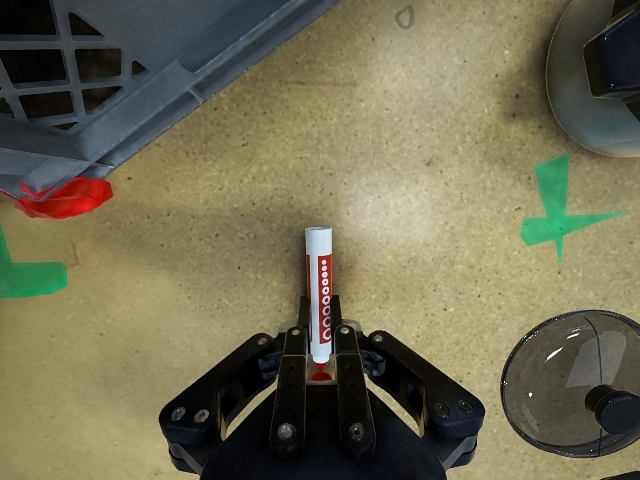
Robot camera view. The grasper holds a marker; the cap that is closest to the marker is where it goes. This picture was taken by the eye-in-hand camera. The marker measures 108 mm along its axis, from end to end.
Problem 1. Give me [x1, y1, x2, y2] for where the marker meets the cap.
[270, 310, 370, 410]
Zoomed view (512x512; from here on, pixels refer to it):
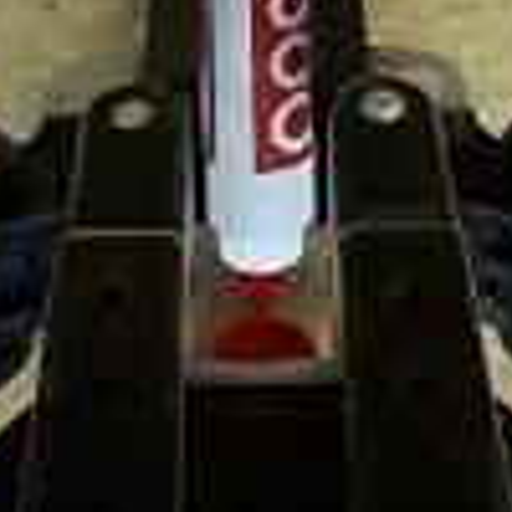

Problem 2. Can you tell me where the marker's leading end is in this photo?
[261, 308]

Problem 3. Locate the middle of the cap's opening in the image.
[262, 353]

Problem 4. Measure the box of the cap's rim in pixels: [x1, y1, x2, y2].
[218, 324, 308, 385]

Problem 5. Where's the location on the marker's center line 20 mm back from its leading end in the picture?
[259, 183]

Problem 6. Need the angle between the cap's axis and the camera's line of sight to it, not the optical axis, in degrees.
53

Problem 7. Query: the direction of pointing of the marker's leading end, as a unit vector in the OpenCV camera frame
[0.02, 0.99, 0.16]

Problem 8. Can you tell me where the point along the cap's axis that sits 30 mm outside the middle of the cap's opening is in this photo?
[257, 163]

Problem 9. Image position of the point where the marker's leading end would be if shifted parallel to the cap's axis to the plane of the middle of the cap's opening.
[262, 346]
